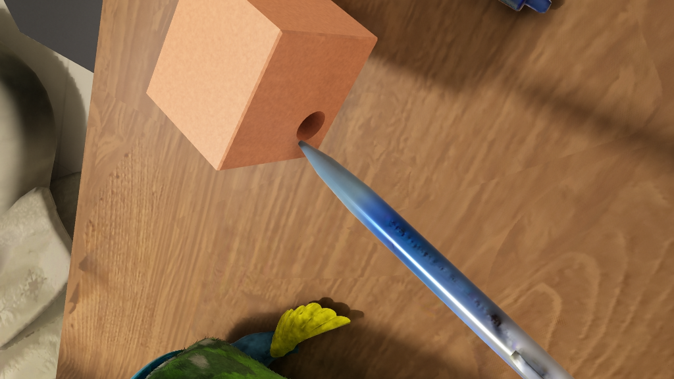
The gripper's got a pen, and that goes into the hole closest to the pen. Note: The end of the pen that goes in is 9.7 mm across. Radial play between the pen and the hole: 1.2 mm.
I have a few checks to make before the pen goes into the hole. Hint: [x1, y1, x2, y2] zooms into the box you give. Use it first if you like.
[240, 70, 370, 200]
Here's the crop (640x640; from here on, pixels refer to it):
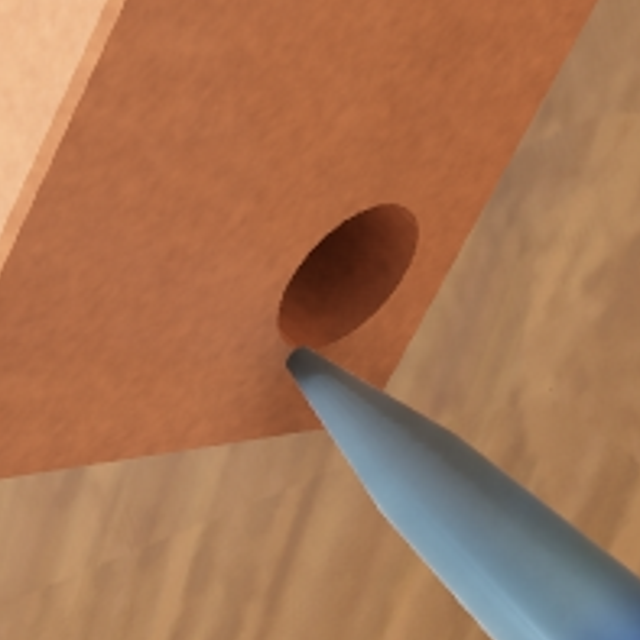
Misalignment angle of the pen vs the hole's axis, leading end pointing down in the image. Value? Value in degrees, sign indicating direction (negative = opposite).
1
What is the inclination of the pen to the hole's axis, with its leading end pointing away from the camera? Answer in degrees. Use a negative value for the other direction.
1
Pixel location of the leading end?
(297, 357)
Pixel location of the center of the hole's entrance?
(348, 277)
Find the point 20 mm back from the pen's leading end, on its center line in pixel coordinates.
(492, 542)
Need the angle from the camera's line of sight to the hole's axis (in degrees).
61°
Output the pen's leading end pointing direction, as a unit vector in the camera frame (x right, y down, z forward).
[-0.65, -0.63, 0.42]
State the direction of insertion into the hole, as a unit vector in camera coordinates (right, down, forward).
[-0.65, -0.64, 0.40]
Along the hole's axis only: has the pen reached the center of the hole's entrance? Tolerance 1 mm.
yes
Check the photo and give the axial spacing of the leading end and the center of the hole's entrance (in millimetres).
0 mm
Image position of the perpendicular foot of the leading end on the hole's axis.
(353, 281)
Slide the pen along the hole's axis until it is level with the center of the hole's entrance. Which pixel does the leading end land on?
(292, 353)
